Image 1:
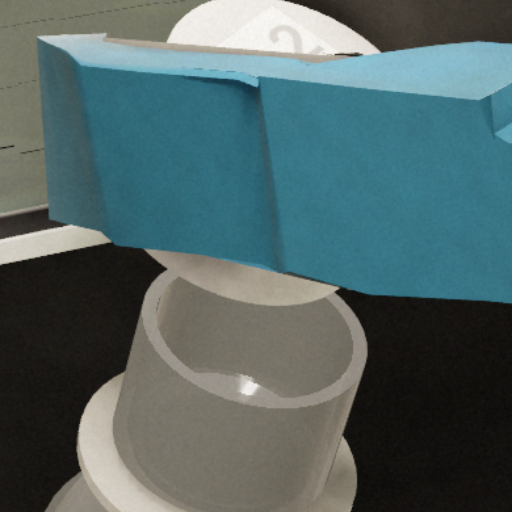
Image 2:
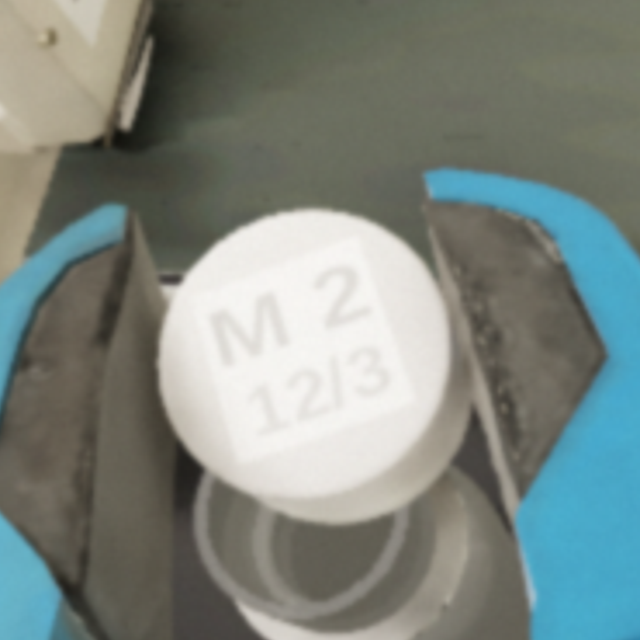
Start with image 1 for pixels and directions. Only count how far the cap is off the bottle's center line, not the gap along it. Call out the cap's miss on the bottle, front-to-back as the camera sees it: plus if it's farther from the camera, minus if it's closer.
+17.0 mm
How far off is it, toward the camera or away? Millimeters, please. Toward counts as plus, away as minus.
-17.0 mm
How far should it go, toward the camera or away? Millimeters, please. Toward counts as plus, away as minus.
+17.0 mm
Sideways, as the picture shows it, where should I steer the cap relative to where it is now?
Further right
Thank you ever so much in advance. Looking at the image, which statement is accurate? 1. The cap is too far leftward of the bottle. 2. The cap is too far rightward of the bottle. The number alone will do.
1
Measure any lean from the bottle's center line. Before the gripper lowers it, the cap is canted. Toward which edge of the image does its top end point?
Right
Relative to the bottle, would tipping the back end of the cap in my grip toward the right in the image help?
No
